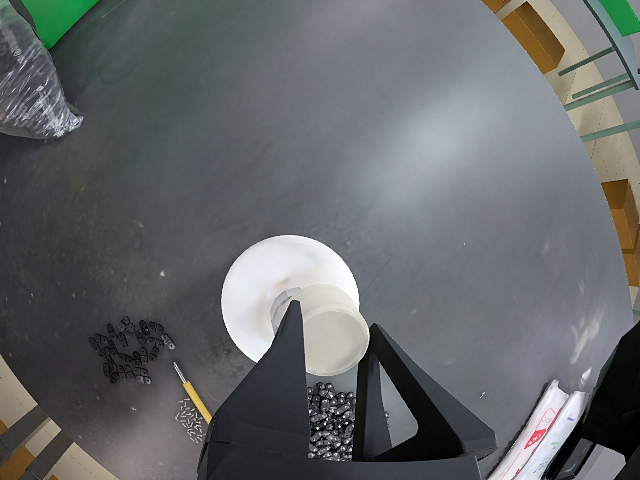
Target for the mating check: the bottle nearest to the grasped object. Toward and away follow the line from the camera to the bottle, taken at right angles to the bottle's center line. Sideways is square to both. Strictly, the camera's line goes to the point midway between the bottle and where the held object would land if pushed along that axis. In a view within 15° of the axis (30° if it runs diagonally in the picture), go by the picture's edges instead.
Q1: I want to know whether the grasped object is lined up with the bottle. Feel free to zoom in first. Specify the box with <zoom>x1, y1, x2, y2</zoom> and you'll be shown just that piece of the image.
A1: <zoom>230, 280, 410, 460</zoom>
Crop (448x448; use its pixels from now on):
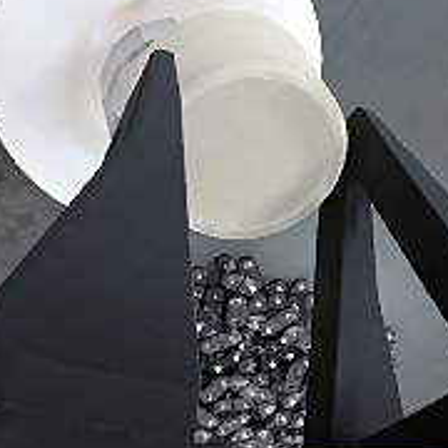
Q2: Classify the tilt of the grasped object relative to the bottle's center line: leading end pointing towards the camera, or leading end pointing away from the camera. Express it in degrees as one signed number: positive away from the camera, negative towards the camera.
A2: -6
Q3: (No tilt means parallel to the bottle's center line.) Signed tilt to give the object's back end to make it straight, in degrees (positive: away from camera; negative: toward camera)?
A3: -6°
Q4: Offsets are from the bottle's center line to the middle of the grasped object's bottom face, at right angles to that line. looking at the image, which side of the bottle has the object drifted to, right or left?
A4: right
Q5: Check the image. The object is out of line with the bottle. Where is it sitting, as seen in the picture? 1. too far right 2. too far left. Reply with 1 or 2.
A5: 1
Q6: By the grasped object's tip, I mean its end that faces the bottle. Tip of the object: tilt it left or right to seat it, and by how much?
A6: Left by 6°
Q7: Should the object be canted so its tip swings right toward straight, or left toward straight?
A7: Left
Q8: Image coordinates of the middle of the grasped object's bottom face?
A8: (225, 100)
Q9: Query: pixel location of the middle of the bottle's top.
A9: (178, 107)
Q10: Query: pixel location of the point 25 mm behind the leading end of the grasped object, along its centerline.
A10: (248, 157)
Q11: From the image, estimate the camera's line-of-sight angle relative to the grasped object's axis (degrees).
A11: 26°
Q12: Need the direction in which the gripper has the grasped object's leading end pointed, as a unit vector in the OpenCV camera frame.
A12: [-0.16, -0.14, 0.98]
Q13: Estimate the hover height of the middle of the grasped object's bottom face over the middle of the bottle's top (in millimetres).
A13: 6.3 mm
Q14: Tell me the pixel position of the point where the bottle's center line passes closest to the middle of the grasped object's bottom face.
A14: (183, 116)
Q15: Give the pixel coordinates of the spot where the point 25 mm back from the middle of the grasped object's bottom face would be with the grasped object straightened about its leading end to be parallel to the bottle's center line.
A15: (255, 139)
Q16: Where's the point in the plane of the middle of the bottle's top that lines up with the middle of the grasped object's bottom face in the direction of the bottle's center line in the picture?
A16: (219, 93)
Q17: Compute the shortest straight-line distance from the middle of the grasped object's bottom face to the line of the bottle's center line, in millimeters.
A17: 9.2 mm
